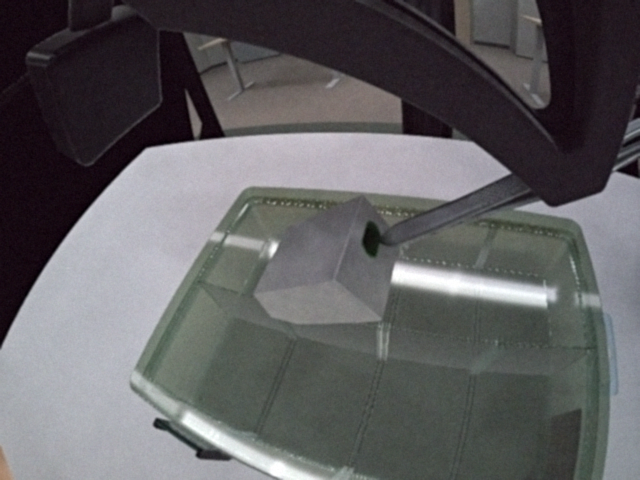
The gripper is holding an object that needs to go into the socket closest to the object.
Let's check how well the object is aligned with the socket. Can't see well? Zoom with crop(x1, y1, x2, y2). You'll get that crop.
crop(310, 160, 470, 320)
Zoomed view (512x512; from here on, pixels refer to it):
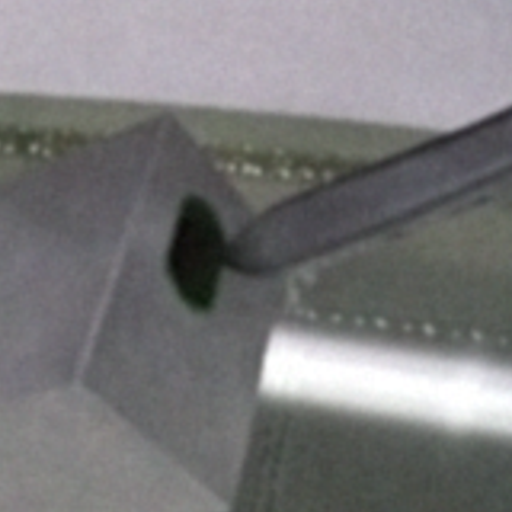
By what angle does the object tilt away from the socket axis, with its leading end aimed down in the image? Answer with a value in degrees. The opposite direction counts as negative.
4
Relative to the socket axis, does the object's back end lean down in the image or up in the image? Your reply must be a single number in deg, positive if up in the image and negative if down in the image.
4
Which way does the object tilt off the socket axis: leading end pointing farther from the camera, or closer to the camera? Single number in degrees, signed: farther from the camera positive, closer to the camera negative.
3
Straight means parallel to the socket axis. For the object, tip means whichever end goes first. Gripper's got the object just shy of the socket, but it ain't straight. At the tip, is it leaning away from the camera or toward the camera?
Away
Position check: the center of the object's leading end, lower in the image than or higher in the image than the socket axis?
Lower
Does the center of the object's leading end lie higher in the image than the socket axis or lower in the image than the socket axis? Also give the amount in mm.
Lower, 1.5 mm
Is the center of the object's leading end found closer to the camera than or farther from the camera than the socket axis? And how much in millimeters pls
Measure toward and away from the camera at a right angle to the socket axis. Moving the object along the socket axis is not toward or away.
Farther, 2.2 mm
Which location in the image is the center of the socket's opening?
(197,252)
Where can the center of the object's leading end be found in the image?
(225,260)
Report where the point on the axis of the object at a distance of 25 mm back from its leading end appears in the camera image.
(467,169)
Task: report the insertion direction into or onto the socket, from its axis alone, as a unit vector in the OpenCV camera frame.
[-0.68, 0.23, 0.69]
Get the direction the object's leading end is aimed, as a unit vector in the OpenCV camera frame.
[-0.63, 0.28, 0.73]
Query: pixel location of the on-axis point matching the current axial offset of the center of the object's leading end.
(209,248)
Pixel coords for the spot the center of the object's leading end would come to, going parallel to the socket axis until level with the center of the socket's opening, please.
(214,263)
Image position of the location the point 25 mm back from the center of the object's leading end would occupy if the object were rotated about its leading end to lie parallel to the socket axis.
(478,187)
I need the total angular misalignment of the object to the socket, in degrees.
5°
